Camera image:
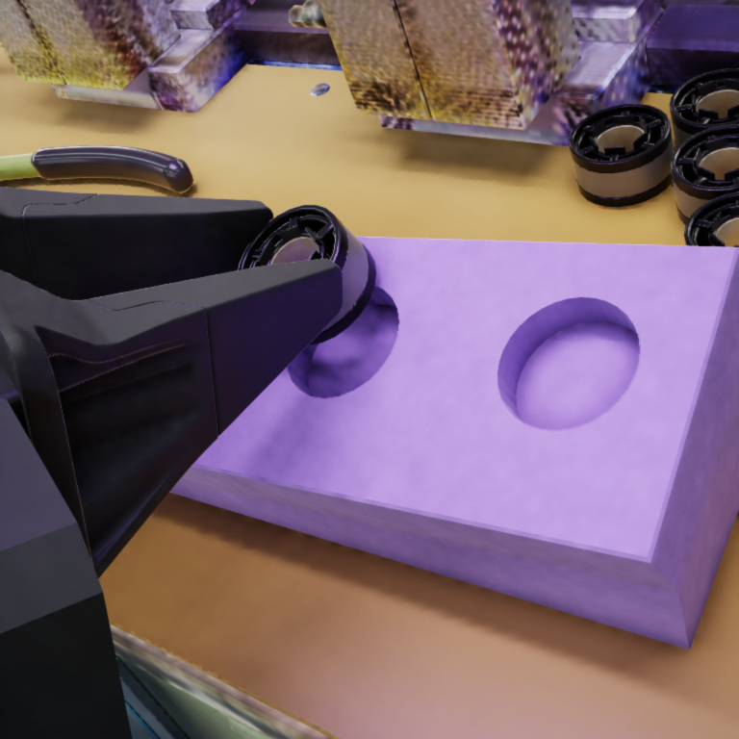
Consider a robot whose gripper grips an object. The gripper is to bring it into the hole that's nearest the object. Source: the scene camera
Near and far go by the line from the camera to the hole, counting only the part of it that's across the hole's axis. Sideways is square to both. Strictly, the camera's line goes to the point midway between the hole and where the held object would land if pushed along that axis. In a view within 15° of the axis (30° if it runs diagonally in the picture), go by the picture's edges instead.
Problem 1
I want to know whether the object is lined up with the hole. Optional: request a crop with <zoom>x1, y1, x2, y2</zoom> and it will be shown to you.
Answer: <zoom>130, 50, 500, 420</zoom>
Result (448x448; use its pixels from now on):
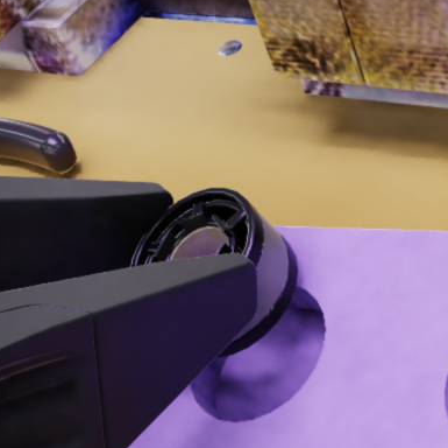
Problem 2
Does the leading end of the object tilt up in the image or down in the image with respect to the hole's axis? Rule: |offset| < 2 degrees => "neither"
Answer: neither
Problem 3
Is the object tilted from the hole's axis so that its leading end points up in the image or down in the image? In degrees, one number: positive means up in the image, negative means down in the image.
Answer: 1
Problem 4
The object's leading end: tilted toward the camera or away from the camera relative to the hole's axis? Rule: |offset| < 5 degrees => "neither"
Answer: neither
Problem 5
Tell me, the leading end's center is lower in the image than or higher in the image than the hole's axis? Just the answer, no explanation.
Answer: Higher
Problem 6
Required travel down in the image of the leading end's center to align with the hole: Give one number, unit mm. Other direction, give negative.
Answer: 4.8
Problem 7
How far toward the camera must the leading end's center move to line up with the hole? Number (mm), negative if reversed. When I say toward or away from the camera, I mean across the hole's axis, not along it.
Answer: 11.8
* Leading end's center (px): (235, 292)
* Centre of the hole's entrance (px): (255, 350)
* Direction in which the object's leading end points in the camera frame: [0.52, 0.45, 0.72]
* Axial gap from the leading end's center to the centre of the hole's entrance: 1.8 mm
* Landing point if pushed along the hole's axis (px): (240, 298)
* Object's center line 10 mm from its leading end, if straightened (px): (204, 262)
